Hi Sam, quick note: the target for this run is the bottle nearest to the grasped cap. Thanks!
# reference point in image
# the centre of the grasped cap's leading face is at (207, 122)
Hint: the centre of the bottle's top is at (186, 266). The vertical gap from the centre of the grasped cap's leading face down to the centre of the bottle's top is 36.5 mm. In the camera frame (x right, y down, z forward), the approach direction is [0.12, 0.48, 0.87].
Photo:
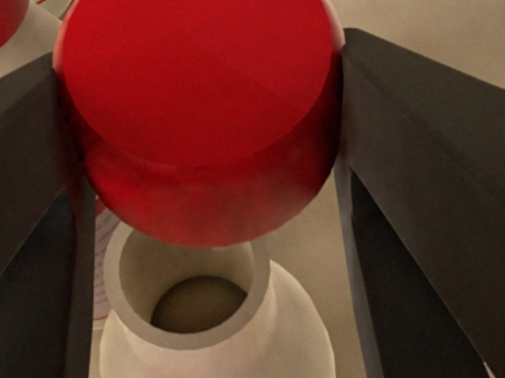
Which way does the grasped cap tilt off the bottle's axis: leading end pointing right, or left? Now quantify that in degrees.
Left, 1 degree
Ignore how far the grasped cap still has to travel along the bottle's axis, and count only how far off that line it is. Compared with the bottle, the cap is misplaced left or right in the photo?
Right
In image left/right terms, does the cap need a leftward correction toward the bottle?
Yes
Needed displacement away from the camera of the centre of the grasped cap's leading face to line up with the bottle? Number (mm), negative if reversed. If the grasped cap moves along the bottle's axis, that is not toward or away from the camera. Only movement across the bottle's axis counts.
-0.6
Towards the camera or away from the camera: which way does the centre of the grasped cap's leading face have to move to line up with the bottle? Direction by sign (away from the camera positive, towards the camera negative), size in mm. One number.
-0.6
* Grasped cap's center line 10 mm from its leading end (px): (199, 70)
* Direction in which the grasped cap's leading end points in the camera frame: [0.11, 0.49, 0.87]
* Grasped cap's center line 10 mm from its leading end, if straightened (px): (198, 70)
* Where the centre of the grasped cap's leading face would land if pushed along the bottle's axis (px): (229, 251)
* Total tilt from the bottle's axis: 1 degree
